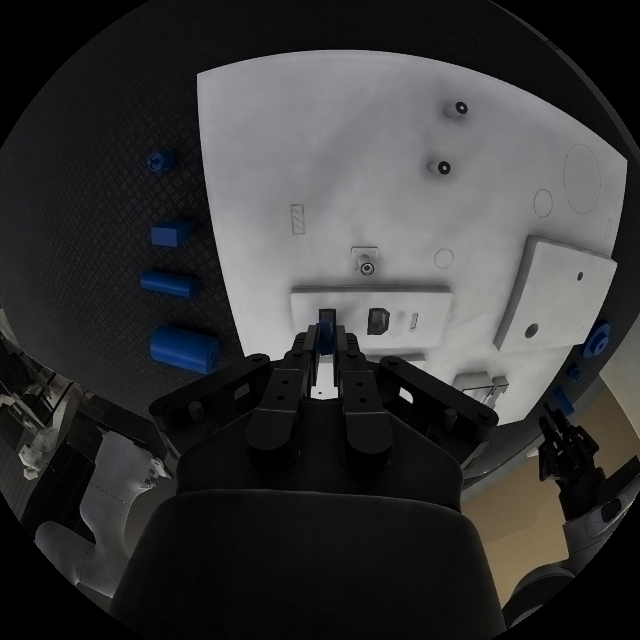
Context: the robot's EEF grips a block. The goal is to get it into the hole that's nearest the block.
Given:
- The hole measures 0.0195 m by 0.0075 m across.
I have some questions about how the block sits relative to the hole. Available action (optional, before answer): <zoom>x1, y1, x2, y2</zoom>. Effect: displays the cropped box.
<zoom>280, 280, 380, 380</zoom>
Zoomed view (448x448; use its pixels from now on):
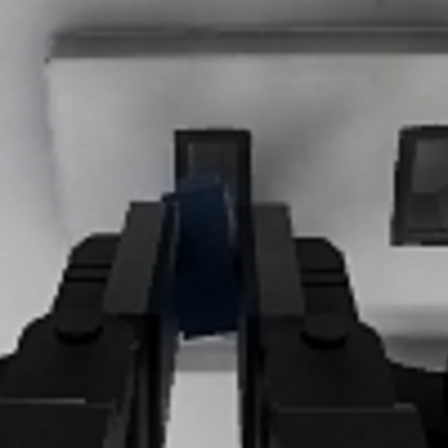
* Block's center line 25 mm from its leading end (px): [206, 300]
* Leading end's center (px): [209, 230]
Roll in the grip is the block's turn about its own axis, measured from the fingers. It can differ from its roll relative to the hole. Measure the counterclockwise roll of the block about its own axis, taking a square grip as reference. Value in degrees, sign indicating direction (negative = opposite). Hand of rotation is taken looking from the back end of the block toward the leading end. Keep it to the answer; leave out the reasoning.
+13
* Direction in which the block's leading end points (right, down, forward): [0.04, -0.33, 0.94]
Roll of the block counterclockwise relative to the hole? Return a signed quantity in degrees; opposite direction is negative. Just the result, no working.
+11
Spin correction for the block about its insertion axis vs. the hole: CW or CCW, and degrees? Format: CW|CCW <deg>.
CW 11
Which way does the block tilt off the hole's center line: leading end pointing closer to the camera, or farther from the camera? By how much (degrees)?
Farther, 15 degrees
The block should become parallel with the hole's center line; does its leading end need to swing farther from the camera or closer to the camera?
Closer
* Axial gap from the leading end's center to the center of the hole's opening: 9.9 mm
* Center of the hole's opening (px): [213, 192]
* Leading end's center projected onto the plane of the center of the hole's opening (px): [211, 193]
